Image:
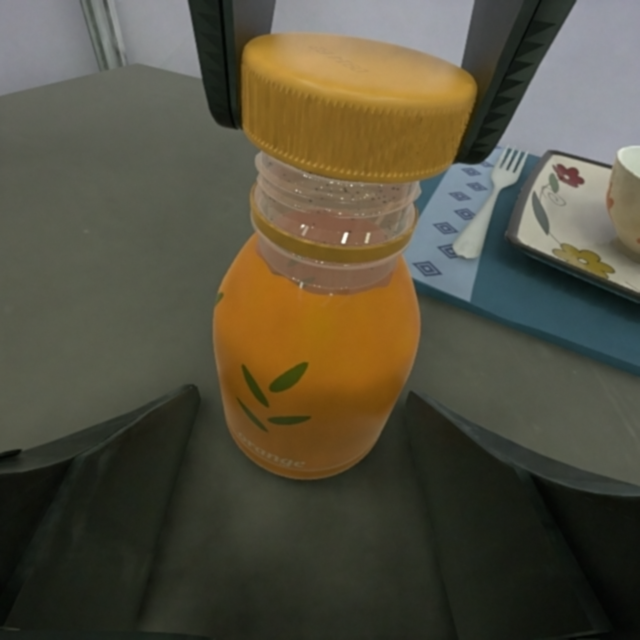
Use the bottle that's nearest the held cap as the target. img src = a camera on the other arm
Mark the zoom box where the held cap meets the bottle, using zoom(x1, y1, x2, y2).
zoom(180, 0, 500, 320)
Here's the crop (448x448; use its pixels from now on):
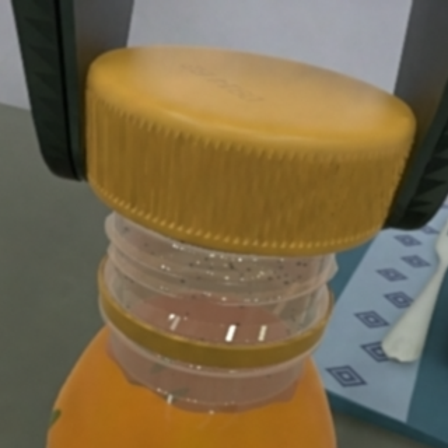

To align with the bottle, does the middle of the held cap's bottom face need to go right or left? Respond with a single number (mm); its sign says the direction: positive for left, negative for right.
0.9

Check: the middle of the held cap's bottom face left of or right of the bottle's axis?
right

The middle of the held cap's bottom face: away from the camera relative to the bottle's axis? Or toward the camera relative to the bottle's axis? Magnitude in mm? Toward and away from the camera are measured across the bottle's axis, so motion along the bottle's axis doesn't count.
toward, 5.1 mm

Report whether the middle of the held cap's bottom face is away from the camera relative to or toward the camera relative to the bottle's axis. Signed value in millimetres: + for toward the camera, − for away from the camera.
5.1

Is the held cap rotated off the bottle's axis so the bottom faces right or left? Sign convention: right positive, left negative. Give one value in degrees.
-1
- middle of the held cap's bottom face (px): x=237, y=186
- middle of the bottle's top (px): x=228, y=206
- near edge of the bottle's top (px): x=220, y=257
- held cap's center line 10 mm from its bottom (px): x=252, y=100
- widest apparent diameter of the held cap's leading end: 299 px
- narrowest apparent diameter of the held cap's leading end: 111 px
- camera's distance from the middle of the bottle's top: 8.4 cm
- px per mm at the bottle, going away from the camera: 2.5
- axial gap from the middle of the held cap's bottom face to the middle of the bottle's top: 4.6 mm
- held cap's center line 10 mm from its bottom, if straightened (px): x=251, y=100
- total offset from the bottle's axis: 5.2 mm
